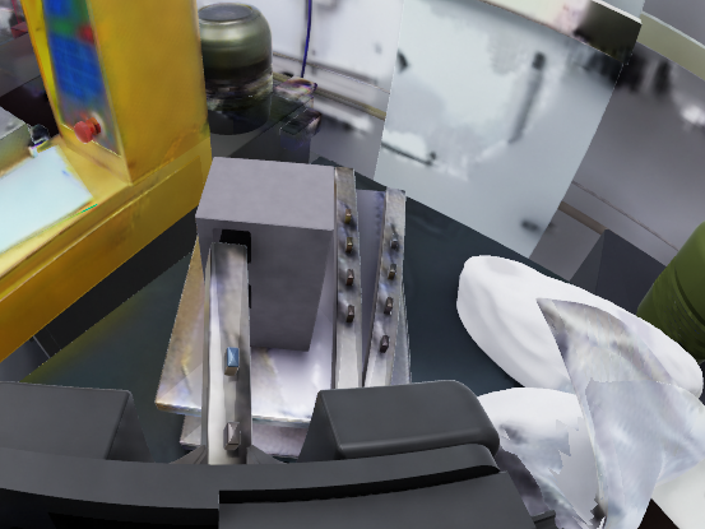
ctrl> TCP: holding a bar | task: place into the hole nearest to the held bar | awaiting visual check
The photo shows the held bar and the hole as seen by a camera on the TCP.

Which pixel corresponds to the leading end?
(225, 256)

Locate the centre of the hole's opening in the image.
(232, 246)

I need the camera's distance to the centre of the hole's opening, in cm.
21.2 cm

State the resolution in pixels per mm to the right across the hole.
2.1

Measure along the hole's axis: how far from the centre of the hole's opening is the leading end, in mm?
6 mm

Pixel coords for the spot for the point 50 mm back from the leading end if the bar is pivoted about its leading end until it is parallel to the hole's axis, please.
(203, 352)

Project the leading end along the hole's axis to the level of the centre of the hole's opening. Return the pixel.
(227, 246)

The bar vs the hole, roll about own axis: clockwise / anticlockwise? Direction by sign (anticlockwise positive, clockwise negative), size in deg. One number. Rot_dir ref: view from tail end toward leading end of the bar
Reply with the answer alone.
-11

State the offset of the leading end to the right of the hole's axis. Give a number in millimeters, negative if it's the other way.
-2

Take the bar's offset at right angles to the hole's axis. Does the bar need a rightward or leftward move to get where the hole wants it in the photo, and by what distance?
Rightward, 2 mm

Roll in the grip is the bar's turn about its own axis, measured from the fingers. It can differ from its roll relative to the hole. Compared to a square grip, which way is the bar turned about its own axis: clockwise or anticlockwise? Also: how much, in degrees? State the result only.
clockwise, 9°

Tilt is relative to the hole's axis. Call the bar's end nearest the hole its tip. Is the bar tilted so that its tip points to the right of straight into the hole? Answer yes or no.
no

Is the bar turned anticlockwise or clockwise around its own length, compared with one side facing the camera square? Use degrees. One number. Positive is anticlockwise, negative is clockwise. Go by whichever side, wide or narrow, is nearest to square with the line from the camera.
-9

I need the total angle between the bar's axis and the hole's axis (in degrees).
10°
